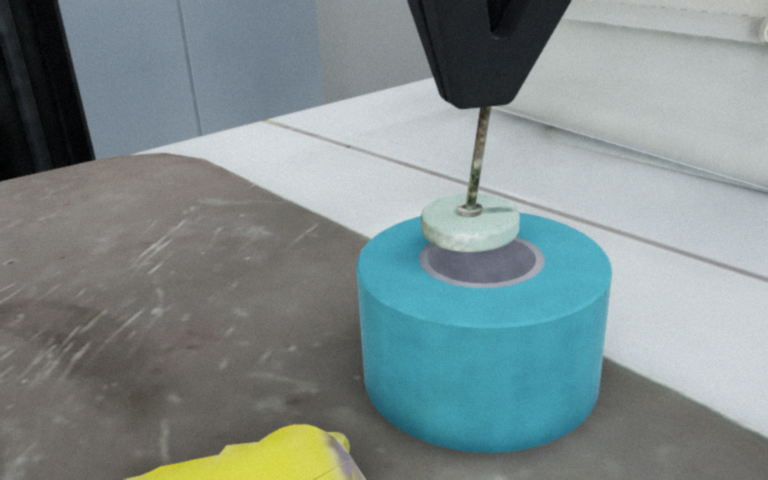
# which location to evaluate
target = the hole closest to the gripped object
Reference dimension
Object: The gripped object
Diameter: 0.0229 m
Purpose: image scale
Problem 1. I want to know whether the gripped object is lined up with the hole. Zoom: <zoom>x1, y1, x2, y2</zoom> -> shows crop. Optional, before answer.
<zoom>380, 70, 660, 350</zoom>
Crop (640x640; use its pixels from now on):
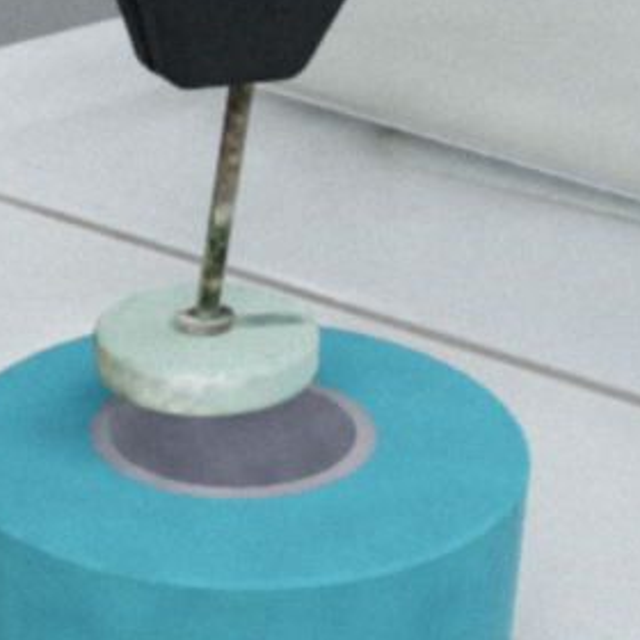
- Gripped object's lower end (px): (205, 366)
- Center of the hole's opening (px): (231, 428)
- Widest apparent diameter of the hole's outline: 247 px
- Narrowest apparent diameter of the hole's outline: 111 px
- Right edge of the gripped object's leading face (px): (318, 366)
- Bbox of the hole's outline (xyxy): [109, 376, 356, 487]
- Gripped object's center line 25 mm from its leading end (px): (205, 134)
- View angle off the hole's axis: 63.0 degrees
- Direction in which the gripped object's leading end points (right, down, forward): [0.06, 0.89, 0.46]
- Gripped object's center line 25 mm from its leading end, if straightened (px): (207, 131)
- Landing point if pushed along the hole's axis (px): (204, 413)
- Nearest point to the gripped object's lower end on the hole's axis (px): (232, 380)
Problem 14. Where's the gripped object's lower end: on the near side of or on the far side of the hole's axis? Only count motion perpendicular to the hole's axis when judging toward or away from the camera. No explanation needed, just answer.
Far side
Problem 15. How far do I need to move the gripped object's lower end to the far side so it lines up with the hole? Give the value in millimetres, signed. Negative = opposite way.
-3.4
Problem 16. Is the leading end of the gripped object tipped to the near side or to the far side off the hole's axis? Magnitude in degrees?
Far side, 2.0 degrees
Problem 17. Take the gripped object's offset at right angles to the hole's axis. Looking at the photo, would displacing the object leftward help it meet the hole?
No
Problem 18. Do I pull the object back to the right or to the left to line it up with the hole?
right
